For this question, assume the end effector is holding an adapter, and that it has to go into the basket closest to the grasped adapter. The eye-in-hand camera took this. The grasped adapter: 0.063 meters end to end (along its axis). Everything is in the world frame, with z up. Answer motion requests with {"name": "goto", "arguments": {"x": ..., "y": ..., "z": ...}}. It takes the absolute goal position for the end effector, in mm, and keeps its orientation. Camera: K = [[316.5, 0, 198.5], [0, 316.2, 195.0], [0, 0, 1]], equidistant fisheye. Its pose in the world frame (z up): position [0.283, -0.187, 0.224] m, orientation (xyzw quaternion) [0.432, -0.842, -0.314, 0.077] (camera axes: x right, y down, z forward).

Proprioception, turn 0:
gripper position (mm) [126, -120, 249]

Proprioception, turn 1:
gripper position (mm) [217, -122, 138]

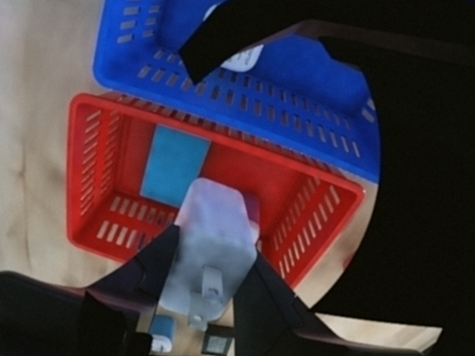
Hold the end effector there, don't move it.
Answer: {"name": "goto", "arguments": {"x": 217, "y": -122, "z": 138}}
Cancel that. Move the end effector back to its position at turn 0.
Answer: {"name": "goto", "arguments": {"x": 126, "y": -120, "z": 249}}
